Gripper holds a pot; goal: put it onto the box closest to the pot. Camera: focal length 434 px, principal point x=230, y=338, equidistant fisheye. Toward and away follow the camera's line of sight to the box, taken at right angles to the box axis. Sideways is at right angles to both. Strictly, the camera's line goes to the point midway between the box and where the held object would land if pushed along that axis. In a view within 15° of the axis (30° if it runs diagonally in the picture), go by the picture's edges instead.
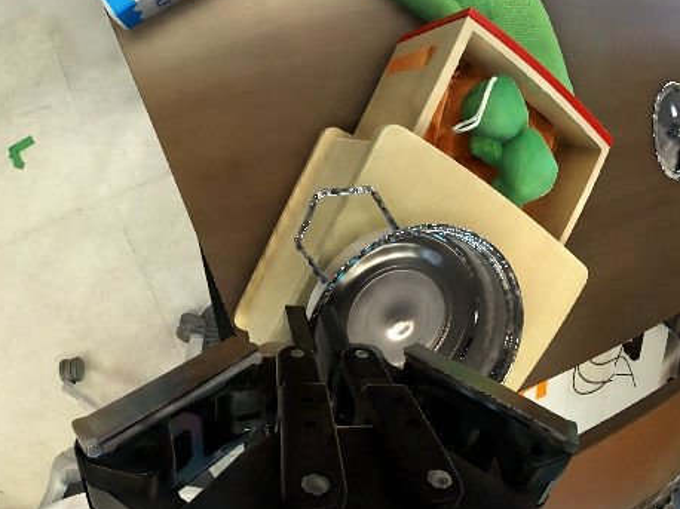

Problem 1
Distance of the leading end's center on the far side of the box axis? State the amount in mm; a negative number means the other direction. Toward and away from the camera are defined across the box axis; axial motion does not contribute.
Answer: -25
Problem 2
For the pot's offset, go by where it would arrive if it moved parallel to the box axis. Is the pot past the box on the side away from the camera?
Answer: No
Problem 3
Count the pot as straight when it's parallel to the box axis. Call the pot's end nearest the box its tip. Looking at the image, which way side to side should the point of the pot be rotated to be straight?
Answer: Right
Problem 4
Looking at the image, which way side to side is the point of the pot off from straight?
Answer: Left
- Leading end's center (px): x=397, y=320
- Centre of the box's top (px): x=437, y=338
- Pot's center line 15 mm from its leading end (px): x=409, y=334
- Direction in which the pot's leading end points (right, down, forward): [-0.02, -0.42, 0.91]
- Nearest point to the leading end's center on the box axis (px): x=439, y=340
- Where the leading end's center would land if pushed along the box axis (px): x=395, y=318
